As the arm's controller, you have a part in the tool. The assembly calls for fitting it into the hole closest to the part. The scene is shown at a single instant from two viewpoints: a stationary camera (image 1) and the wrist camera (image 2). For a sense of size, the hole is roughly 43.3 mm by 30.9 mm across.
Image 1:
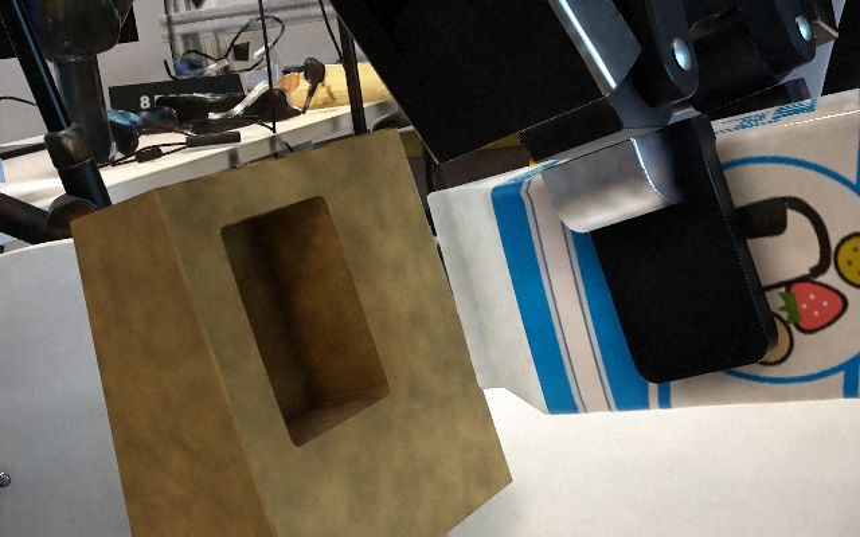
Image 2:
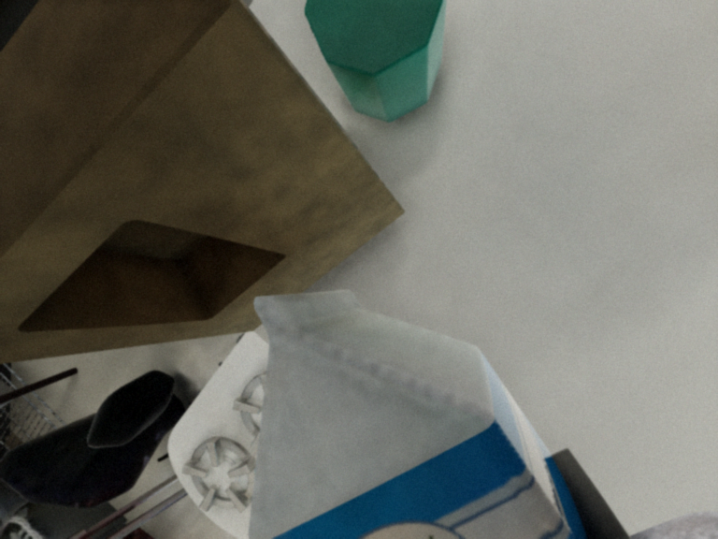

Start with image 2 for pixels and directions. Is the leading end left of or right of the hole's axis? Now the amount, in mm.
22 mm right
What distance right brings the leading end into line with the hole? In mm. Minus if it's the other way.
-22
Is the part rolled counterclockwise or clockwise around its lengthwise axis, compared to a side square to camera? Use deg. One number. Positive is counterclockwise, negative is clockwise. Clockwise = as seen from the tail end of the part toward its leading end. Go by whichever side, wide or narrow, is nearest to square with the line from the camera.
22.6
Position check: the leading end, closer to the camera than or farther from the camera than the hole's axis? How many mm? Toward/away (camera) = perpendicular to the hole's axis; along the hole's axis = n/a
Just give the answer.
7 mm closer
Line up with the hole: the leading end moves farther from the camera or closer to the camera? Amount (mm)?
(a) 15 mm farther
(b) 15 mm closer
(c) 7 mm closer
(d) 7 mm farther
d
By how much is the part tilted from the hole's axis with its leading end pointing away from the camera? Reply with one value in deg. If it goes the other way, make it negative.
-4.4
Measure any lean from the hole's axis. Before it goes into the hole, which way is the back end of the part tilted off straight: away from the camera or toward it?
The back end is tilted 4.4° away from the camera.
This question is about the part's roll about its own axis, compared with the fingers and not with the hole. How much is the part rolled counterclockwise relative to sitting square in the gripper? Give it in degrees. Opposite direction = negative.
1.5
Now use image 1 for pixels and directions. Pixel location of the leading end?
[453, 292]
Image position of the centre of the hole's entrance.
[309, 315]
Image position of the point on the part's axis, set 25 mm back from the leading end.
[558, 277]
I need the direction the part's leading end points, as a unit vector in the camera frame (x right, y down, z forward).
[-0.77, 0.13, 0.63]
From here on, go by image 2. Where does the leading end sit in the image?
[313, 292]
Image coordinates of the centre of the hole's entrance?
[182, 285]
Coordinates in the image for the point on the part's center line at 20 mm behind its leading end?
[367, 381]
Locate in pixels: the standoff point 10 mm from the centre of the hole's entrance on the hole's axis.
[201, 324]
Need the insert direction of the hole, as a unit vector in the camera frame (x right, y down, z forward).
[-0.54, -0.80, 0.27]
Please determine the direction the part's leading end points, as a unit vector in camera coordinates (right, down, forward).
[-0.53, -0.83, 0.19]
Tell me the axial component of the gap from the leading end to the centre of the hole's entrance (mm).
18
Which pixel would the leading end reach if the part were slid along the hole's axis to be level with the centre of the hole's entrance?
[272, 225]
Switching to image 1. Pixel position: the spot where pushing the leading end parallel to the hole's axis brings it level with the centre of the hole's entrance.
[387, 308]
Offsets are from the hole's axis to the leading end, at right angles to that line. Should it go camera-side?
Yes.
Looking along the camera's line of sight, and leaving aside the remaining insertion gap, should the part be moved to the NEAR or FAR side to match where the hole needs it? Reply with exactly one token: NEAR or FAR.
NEAR
